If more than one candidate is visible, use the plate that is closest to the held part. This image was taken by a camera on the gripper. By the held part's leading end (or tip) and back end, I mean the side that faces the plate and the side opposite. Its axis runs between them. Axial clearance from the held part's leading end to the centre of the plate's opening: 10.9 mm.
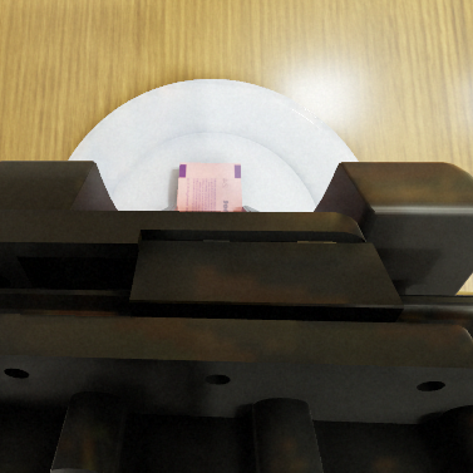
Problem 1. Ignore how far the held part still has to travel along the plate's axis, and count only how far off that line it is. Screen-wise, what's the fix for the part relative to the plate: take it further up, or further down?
Take it further down on the screen.
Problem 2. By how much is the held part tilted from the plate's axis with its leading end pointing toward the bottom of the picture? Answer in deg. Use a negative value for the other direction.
+8
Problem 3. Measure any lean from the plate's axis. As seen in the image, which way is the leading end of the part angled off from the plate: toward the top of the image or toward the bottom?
bottom
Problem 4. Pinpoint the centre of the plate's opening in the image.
(211, 248)
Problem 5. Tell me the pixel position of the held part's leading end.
(209, 222)
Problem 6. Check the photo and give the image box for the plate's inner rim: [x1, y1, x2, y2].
[56, 94, 370, 427]
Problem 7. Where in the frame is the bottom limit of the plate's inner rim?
(212, 427)
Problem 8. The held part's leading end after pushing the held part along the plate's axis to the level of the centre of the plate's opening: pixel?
(209, 218)
